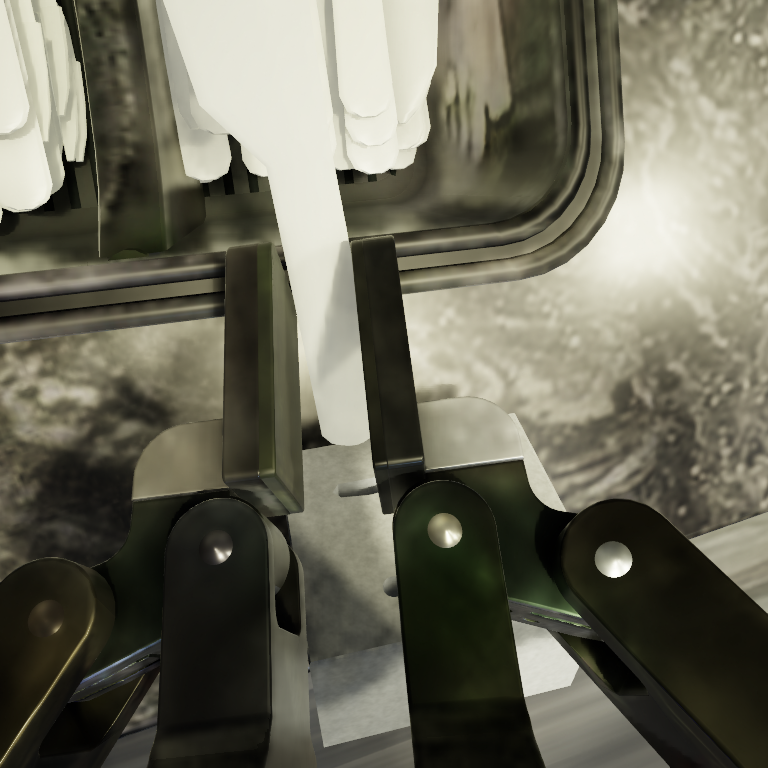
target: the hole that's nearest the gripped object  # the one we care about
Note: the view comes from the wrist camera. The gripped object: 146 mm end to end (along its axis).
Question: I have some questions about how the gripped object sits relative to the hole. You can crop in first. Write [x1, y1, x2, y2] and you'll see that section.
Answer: [210, 220, 600, 610]
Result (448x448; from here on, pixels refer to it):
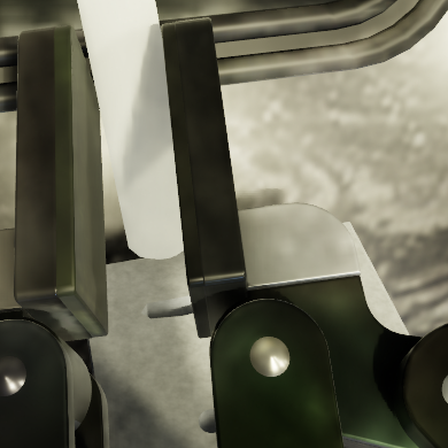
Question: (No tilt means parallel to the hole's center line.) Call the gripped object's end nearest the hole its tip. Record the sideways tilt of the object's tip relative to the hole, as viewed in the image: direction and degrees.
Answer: Right, 6°
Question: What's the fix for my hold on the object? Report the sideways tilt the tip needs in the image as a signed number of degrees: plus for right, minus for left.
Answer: -6°
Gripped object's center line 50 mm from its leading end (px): x=118, y=51
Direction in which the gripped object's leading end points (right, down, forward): [0.10, 0.62, 0.78]
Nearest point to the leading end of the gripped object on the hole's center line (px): x=178, y=244
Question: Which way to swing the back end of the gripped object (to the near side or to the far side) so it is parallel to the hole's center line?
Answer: Far side
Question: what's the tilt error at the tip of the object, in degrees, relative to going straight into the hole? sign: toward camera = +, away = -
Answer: -8°
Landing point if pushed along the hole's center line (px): x=171, y=317
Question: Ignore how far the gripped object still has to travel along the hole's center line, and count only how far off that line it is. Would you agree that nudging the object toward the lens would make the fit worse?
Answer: Yes
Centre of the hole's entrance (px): x=180, y=306
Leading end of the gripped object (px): x=168, y=254
